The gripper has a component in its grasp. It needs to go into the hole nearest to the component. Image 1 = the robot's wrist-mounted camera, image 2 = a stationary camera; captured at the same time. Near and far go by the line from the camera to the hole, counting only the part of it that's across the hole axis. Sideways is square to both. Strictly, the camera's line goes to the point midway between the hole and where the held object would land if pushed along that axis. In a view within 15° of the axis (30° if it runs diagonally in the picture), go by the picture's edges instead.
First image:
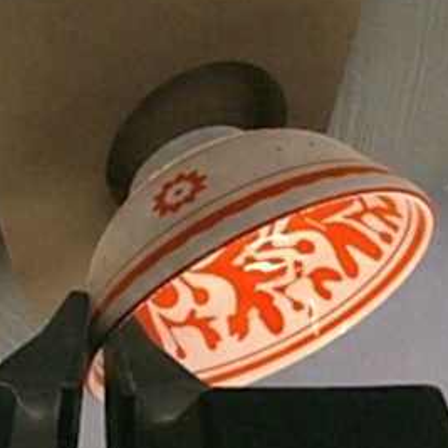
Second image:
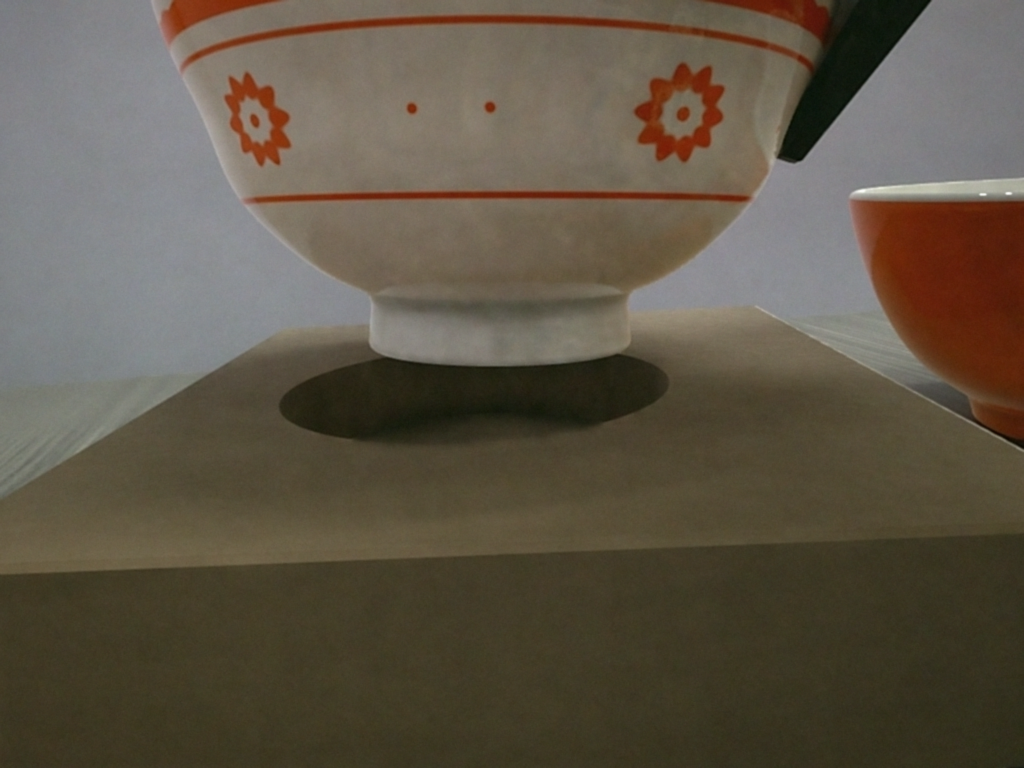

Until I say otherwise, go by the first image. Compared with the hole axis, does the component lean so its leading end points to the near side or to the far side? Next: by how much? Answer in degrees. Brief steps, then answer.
If it were straight, the component would be seen about 52° from end-on
It's seen about 54° from end-on
Its tail end leans 54 - 52 = 2° to the far side, so its leading end points to the near side
Answer: near side, 2°

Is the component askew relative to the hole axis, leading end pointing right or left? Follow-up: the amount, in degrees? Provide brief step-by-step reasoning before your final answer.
Leading end at (195, 180)
50 mm back along its center line: (259, 298)
If it were straight, that would be at (268, 291)
The difference has a component of 10.8 px left
At about 3.3 px/mm, that's 10.8 / 3.3 = 3.3 mm
Its tail end leans asin(3.3 / 50) = 4° that way, so its leading end points right
Answer: right, 4°

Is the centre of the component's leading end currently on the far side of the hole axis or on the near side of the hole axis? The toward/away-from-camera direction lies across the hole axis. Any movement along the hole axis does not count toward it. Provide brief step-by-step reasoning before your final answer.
The first image: leading end at (195, 180), hole at (202, 149)
The second image: leading end at (500, 345), hole at (475, 383)
Let g be the gap along the axis, d the offset away from the first image's camera, and s the offset to the right in the first image
s ≈ -8.2 mm
In the first image it looks 7.1 mm out along the axis: 0.77 g + 0.64 d + 0.02 s = 7.1
In the second image it looks 7.2 mm out along the axis: 0.97 g + 0.21 d - 0.1 s = 7.2
Solving: g = 5.6 mm, d = 4.6 mm
Answer: far side
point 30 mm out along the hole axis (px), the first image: (245, 209)
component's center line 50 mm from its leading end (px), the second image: (498, 76)
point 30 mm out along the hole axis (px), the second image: (465, 221)
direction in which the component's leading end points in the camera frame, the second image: [0.00, 0.98, 0.19]
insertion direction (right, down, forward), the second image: [0.05, 0.97, 0.24]
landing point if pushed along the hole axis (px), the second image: (501, 372)
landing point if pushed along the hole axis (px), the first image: (188, 170)

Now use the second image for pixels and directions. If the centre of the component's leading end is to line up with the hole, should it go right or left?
left

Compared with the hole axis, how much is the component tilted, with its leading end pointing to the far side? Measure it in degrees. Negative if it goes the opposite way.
-3

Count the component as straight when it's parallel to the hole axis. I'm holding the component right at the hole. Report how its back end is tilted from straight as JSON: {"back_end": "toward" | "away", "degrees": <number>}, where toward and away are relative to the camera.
{"back_end": "away", "degrees": 3}
